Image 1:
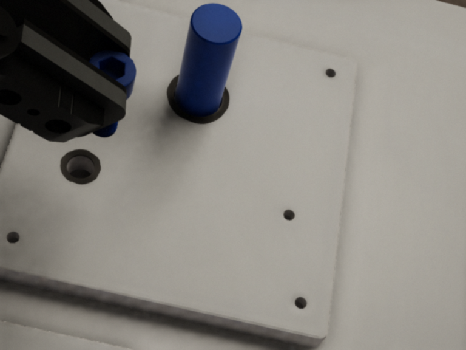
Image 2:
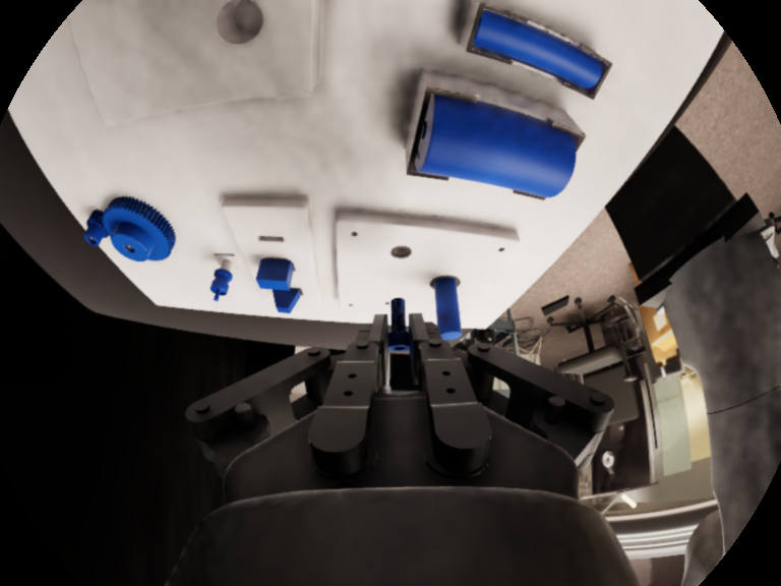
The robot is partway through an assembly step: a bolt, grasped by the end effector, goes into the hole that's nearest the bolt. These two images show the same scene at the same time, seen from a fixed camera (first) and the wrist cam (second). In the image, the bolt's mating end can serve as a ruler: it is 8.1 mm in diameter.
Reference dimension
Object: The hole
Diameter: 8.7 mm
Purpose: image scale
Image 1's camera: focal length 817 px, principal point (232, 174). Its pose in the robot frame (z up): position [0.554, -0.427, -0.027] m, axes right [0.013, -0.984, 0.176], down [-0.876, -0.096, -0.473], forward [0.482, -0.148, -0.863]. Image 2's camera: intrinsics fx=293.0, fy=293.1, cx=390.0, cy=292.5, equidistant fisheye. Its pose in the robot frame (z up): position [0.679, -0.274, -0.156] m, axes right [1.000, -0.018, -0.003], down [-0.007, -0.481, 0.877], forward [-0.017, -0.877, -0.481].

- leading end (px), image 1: (102, 126)
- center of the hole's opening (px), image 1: (80, 166)
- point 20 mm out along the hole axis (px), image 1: (81, 134)
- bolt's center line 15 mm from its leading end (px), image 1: (107, 97)
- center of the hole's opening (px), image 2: (401, 252)
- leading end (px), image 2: (397, 300)
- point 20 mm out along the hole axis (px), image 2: (401, 280)
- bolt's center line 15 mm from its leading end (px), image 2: (398, 325)
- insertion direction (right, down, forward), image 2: [0.00, -0.88, 0.48]
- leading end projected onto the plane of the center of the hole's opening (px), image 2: (397, 258)
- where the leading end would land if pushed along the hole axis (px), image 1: (99, 174)
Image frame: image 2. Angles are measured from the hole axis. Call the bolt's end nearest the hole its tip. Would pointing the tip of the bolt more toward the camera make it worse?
Yes
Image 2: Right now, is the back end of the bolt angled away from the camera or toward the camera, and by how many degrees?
Away from the camera, 3 degrees
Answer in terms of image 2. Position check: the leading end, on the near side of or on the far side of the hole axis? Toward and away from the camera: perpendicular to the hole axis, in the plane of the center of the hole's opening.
far side
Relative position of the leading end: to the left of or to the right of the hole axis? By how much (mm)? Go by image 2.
2 mm left
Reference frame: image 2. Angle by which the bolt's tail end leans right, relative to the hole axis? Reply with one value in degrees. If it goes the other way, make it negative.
1
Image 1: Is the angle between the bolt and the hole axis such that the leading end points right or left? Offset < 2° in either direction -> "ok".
left
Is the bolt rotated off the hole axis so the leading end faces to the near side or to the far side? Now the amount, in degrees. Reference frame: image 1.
1° to the near side
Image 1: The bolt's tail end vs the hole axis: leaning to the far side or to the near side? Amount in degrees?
1° to the far side
